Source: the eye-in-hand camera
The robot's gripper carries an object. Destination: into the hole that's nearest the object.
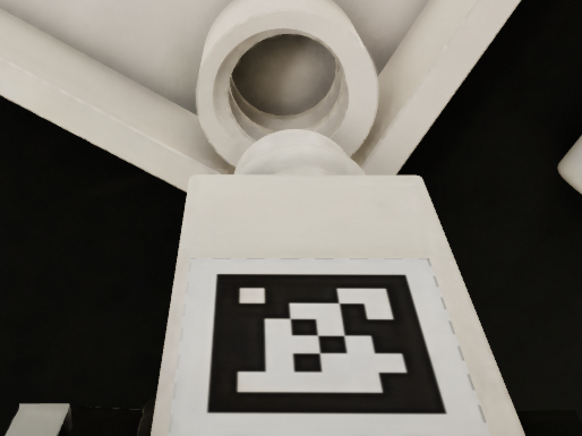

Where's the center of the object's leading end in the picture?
(293, 181)

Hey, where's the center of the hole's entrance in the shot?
(282, 94)

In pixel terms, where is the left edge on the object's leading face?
(233, 188)

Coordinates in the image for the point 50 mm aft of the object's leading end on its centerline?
(314, 398)

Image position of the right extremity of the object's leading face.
(354, 173)

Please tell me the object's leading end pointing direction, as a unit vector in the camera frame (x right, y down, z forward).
[0.01, -0.46, 0.89]

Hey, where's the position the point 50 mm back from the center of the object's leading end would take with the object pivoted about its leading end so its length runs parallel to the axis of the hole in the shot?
(319, 369)

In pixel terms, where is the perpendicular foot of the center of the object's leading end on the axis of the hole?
(286, 120)

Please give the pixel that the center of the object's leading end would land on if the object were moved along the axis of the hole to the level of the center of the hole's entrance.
(289, 150)

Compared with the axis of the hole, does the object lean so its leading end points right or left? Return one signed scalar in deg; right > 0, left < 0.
1

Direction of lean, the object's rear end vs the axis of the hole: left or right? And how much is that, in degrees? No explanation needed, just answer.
left, 1 degree

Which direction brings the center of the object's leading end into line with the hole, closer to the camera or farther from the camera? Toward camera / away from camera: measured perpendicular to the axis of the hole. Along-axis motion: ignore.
closer

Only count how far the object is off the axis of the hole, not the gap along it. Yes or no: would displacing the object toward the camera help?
Yes

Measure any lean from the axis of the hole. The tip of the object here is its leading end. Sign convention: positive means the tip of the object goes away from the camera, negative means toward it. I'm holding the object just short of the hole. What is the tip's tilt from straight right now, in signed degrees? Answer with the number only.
-4

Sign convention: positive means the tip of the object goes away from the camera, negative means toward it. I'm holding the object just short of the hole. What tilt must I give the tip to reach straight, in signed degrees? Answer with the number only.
4
